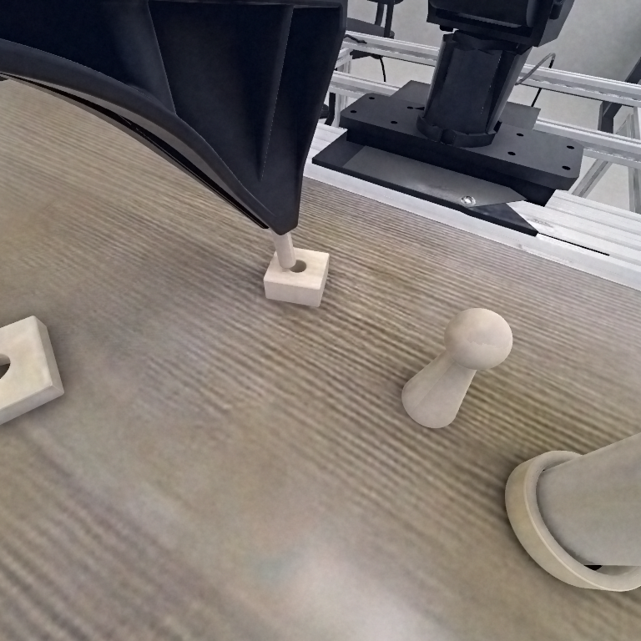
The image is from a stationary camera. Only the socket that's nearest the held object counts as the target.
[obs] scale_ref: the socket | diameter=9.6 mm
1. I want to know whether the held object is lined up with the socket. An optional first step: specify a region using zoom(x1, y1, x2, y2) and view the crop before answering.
zoom(230, 210, 330, 310)
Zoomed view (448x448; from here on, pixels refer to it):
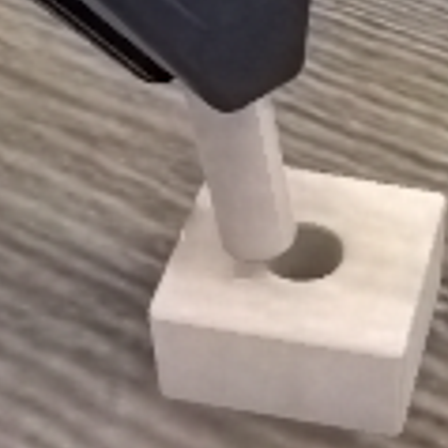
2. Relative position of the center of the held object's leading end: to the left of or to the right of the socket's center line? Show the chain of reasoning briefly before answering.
Bottom at [259, 239], socket at [302, 249]
Gap along the axis ≈ 3.5 mm
Pushed straight in, it lands at [260, 261]
Its miss has a component of 41.8 px left
Scale that way ≈ 8.41 px/mm
Offset = 41.8 / 8.41 = 5.0 mm
Answer: Left
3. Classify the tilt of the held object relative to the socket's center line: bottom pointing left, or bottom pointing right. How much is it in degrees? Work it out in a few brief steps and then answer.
Bottom at [259, 239]
10 mm back along its center line: [244, 171]
If it were straight, that would be at [255, 172]
The difference has a component of 10.9 px left
At about 9.03 px/mm, that's 10.9 / 9.03 = 1.2 mm
Its upper end leans asin(1.2 / 10) = 7° that way, so its bottom points right
Answer: Right, 7°
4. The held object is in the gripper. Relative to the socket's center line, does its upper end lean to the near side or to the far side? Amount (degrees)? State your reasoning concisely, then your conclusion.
Bottom at [259, 239]
10 mm back along its center line: [244, 171]
If it were straight, that would be at [255, 172]
The difference has a component of 2.3 px to the far side
At about 5.95 px/mm, that's 2.3 / 5.95 = 0.4 mm
Its upper end leans asin(0.4 / 10) = 2° that way, so its bottom points to the near side
Answer: Far side, 2°
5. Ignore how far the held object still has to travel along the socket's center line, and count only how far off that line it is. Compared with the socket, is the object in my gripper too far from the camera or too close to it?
It's too close to the camera.
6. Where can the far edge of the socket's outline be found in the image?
[300, 221]
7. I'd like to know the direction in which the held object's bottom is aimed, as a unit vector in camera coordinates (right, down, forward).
[0.09, 0.62, 0.78]
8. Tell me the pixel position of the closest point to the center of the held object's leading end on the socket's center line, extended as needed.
[301, 227]
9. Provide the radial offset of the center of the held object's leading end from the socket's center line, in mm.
5.3 mm
